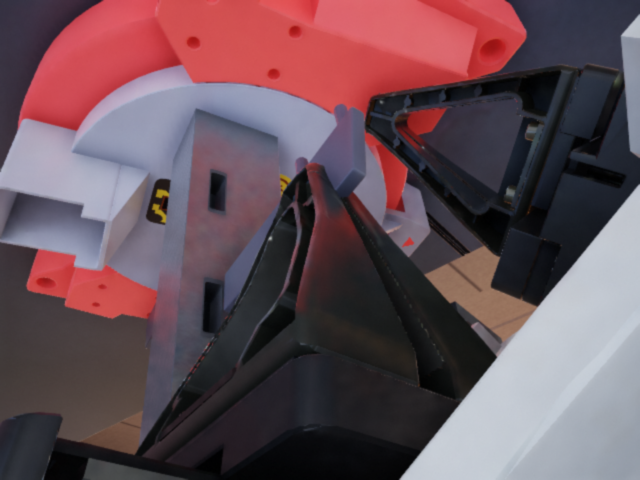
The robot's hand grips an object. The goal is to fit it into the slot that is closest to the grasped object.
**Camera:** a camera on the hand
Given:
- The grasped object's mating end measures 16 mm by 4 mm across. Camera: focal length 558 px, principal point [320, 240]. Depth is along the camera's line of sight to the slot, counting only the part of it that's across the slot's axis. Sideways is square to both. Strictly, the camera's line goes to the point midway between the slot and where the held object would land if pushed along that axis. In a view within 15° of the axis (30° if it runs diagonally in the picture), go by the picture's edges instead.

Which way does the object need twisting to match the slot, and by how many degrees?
Counterclockwise, 4°
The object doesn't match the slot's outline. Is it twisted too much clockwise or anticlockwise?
clockwise
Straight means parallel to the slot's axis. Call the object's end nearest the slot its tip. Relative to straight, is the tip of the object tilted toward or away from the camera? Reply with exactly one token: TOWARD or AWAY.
TOWARD
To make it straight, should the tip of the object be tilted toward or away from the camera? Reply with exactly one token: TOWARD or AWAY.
AWAY
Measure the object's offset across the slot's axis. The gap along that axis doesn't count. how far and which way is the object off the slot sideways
1.9 mm right
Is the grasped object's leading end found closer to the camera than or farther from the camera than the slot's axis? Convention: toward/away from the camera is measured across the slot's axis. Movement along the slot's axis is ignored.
farther
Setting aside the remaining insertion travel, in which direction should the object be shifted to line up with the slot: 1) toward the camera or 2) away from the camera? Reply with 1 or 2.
1
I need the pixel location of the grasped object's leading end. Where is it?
[229, 294]
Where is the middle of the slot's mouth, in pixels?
[212, 307]
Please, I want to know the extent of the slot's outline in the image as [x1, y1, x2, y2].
[202, 281, 222, 334]
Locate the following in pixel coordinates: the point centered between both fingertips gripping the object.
[313, 185]
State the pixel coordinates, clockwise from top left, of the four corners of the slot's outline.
[205, 281], [222, 285], [220, 334], [202, 331]
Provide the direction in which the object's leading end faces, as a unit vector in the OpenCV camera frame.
[-0.56, 0.65, 0.51]
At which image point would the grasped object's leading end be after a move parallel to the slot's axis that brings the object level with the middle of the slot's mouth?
[223, 303]
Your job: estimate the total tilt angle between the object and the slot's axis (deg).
10°
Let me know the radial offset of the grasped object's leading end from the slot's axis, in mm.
4.0 mm
